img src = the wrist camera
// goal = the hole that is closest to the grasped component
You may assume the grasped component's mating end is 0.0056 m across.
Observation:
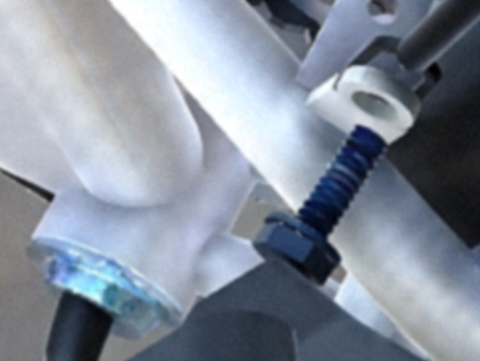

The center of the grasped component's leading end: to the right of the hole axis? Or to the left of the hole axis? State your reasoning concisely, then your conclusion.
Leading end at (371, 137), hole at (374, 105)
Gap along the axis ≈ 5.2 mm
Pushed straight in, it lands at (386, 106)
Its miss has a component of 10.5 px to the right
Scale that way ≈ 7.06 px/mm
Offset = 10.5 / 7.06 = 1.5 mm
=> Right
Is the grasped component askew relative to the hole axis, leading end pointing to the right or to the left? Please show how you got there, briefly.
Leading end at (371, 137)
20 mm back along its center line: (293, 255)
If it were straight, that would be at (309, 260)
The difference has a component of 17.2 px to the left
At about 7.46 px/mm, that's 17.2 / 7.46 = 2.3 mm
Its tail end leans asin(2.3 / 20) = 7° that way, so its leading end points to the right
=> Right
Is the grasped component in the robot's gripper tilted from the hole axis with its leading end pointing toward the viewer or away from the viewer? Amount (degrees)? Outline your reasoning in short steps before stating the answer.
Leading end at (371, 137)
20 mm back along its center line: (293, 255)
If it were straight, that would be at (309, 260)
The difference has a component of 3.7 px away from the viewer
At about 2.36 px/mm, that's 3.7 / 2.36 = 1.6 mm
Its tail end leans asin(1.6 / 20) = 5° that way, so its leading end points toward the viewer
=> 5 degrees toward
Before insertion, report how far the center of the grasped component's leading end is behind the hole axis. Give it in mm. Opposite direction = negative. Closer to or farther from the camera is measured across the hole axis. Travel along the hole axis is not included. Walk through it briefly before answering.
Leading end at (371, 137), hole at (374, 105)
Gap along the axis ≈ 5.2 mm
Pushed straight in, it lands at (386, 106)
Its miss has a component of 4.6 px toward the viewer
Scale that way ≈ 2.91 px/mm
Offset = 4.6 / 2.91 = 1.6 mm
=> -1.6
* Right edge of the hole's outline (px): (397, 117)
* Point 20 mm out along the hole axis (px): (314, 225)
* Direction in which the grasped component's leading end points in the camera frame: [0.53, -0.75, 0.40]
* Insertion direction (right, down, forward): [0.41, -0.78, 0.48]
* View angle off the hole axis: 66 degrees
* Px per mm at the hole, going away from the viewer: 2.9
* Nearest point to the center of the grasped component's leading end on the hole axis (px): (359, 136)
